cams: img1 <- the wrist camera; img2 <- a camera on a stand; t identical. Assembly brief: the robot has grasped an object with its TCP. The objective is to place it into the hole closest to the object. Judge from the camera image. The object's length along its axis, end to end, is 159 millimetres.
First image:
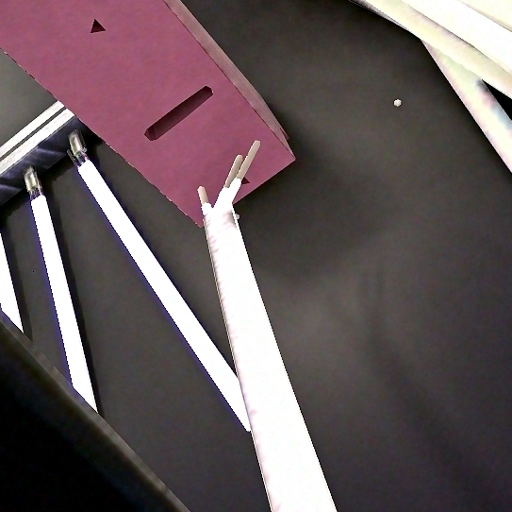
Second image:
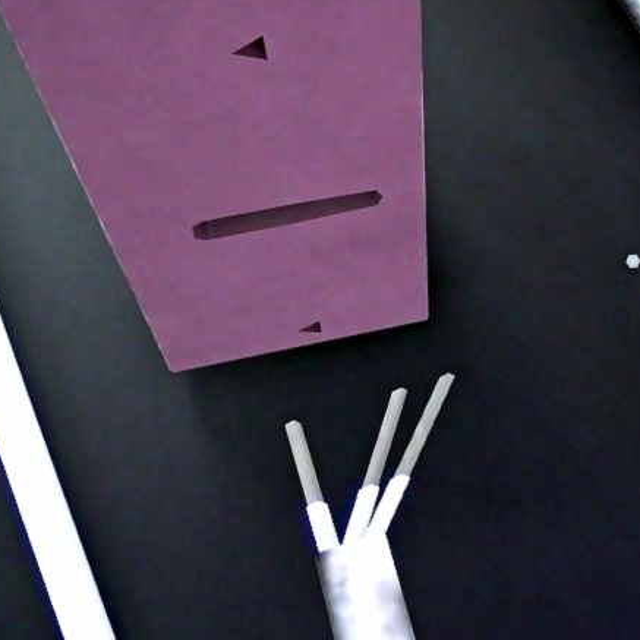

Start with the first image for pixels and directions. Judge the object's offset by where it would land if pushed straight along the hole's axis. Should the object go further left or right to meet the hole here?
left
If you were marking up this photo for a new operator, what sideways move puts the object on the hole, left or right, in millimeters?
Left, 8.9 mm
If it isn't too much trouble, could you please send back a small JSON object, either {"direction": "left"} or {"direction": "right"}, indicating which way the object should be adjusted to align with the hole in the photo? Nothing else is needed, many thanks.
{"direction": "left"}
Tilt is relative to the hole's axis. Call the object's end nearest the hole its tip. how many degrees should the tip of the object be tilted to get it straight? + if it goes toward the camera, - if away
+14°
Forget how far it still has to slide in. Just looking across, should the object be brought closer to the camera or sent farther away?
closer
